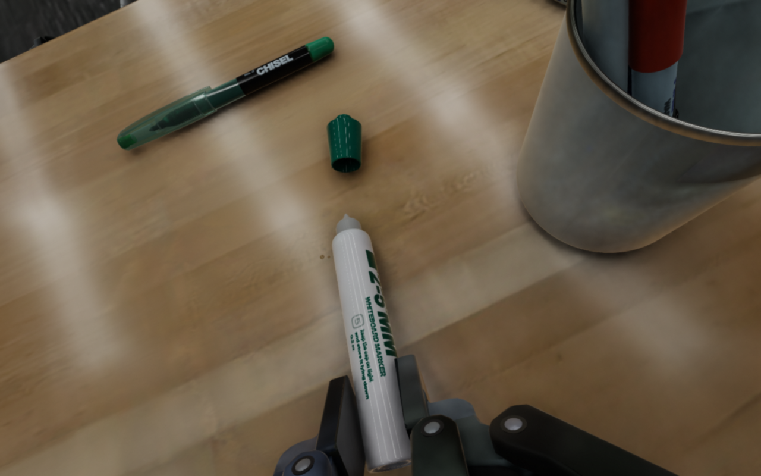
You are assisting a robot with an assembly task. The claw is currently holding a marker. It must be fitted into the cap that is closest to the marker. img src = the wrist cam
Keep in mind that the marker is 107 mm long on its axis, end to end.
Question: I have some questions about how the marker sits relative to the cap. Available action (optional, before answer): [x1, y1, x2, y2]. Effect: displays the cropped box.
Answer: [260, 140, 450, 330]
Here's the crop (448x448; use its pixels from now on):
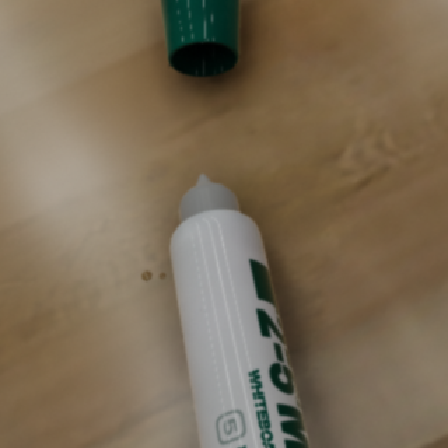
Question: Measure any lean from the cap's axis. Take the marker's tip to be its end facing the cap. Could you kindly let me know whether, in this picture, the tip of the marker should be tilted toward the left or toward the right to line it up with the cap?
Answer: The tip should be tilted toward the right.
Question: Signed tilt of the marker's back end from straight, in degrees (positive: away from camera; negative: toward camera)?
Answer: -17°
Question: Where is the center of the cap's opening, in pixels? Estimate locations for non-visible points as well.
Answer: (203, 59)
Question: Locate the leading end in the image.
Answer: (202, 175)
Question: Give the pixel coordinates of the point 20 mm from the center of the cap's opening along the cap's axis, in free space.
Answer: (208, 146)
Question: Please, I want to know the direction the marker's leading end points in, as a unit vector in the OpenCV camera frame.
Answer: [-0.20, -0.79, 0.59]
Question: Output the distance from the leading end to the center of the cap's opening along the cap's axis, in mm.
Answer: 26.3 mm
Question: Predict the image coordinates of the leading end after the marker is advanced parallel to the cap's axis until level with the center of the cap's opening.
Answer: (196, 61)
